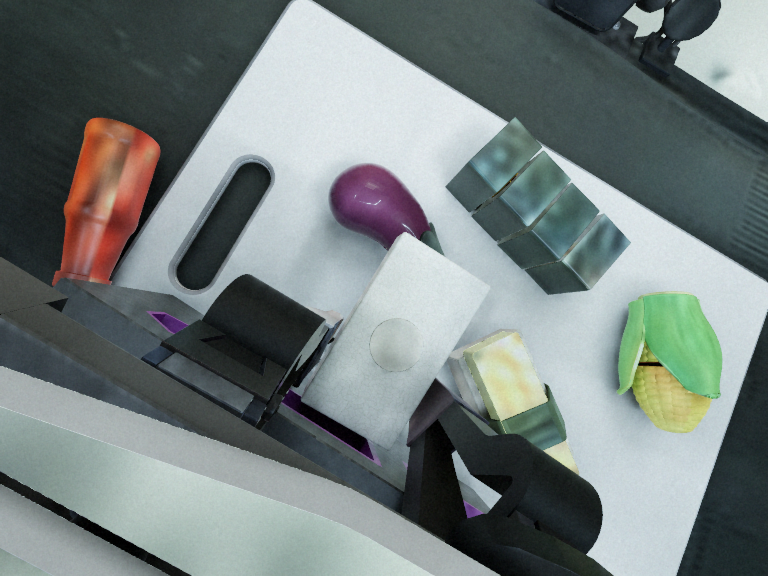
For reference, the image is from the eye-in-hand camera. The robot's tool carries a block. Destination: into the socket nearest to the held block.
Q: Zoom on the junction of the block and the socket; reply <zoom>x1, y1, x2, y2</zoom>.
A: <zoom>200, 210, 510, 520</zoom>
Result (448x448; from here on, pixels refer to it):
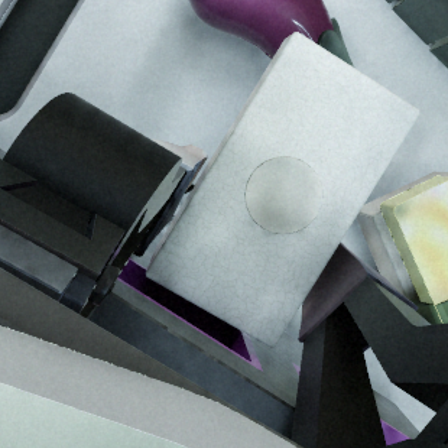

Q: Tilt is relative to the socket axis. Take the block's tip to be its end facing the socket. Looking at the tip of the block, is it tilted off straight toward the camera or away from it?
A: Away

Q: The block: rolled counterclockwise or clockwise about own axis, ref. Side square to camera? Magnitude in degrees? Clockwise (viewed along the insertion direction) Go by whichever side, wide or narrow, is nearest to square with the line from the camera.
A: 11° counterclockwise

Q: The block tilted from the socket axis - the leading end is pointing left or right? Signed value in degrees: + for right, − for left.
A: 1
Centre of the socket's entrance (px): [182, 304]
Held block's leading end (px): [210, 296]
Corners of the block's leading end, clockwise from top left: [154, 248], [267, 313], [274, 351], [142, 276]
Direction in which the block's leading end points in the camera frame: [-0.53, 0.85, 0.01]
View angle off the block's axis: 70°
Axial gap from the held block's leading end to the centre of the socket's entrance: 6 mm
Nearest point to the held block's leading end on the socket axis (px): [194, 285]
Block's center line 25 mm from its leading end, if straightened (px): [261, 218]
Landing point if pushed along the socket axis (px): [198, 315]
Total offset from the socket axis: 5 mm
